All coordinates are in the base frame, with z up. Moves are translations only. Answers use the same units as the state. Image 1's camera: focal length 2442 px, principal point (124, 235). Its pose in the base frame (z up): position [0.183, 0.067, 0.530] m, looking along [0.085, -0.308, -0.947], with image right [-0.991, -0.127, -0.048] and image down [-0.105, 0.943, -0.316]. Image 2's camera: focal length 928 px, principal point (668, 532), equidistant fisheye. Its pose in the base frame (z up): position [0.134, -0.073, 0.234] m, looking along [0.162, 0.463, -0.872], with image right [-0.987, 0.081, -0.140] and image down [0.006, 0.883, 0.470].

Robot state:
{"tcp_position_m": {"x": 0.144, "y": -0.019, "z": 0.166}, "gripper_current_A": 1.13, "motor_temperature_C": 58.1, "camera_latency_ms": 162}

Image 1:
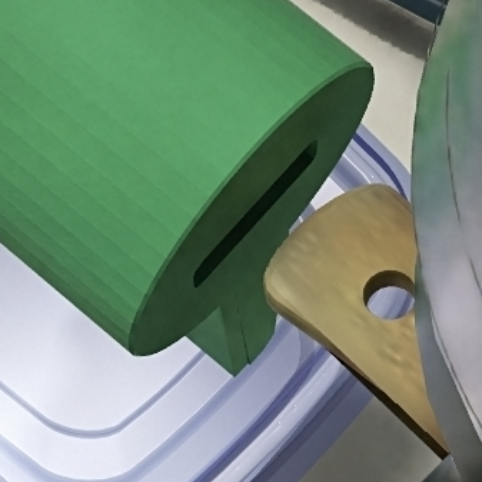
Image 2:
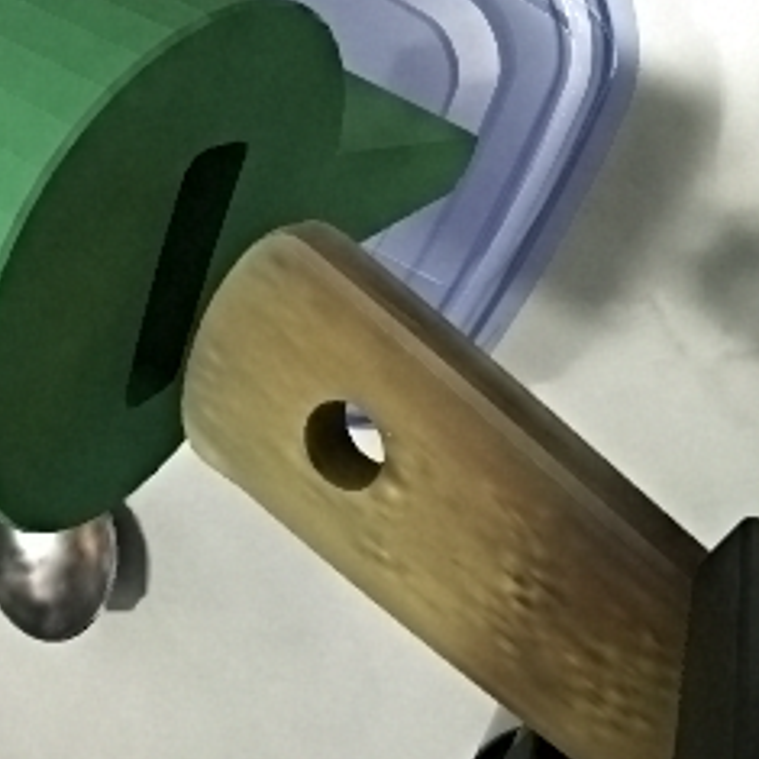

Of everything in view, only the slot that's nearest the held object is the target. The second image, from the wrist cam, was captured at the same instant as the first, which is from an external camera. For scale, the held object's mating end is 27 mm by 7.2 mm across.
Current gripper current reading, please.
1.13 A
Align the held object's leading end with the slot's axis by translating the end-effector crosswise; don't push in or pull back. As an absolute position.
{"x": 0.145, "y": -0.017, "z": 0.160}
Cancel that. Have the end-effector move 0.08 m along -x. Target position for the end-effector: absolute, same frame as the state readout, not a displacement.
{"x": 0.064, "y": -0.019, "z": 0.166}
